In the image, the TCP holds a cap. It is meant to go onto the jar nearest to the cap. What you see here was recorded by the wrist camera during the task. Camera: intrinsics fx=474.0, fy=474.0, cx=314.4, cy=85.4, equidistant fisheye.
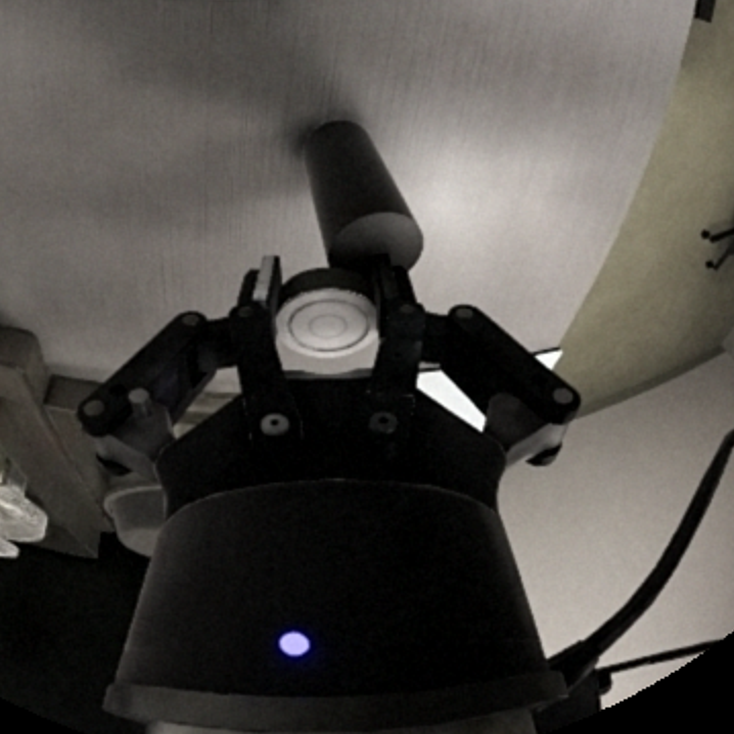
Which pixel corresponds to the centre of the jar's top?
(376, 253)

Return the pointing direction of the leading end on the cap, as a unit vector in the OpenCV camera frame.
[-0.01, -0.36, 0.93]

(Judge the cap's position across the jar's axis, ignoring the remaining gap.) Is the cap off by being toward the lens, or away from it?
Away from the lens, 10 mm.

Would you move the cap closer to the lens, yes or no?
Yes

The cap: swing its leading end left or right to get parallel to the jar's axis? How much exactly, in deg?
left, 7 deg

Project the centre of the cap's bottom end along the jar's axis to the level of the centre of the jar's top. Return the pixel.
(323, 286)

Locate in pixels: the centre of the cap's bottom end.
(327, 303)

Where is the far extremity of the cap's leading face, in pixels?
(337, 333)

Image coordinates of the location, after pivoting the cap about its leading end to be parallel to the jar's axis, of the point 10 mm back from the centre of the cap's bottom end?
(331, 321)

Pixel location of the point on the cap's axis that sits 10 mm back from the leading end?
(327, 321)

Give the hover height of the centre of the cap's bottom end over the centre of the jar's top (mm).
10 mm
